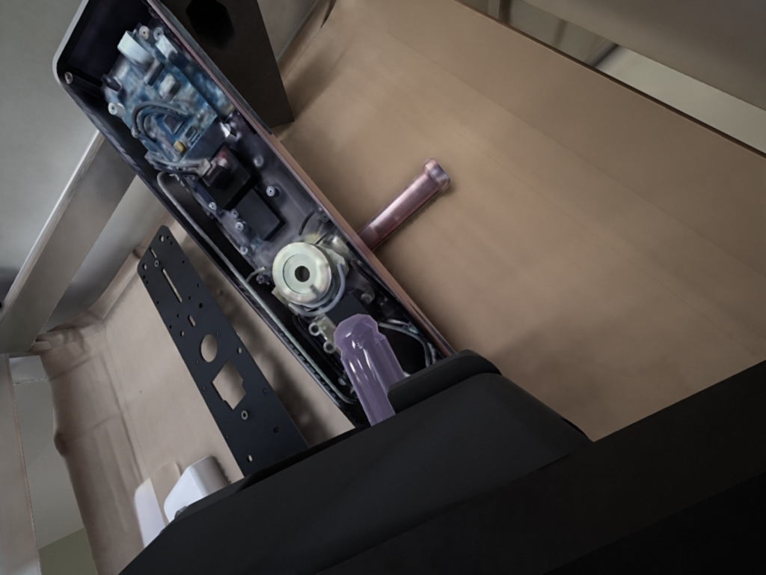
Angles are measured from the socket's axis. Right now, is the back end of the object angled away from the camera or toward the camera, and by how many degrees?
Away from the camera, 6 degrees
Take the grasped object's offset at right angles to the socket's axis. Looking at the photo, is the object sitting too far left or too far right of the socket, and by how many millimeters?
Too far right, 1.3 mm
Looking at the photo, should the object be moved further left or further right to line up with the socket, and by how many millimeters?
Further left, 1.3 mm
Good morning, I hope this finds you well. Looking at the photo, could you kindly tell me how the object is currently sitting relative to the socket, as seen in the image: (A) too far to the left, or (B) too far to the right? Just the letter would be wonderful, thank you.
B
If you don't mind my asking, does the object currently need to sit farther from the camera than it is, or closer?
closer
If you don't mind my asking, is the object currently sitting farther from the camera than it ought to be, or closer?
farther
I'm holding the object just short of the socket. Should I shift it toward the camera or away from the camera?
I should shift it toward the camera.
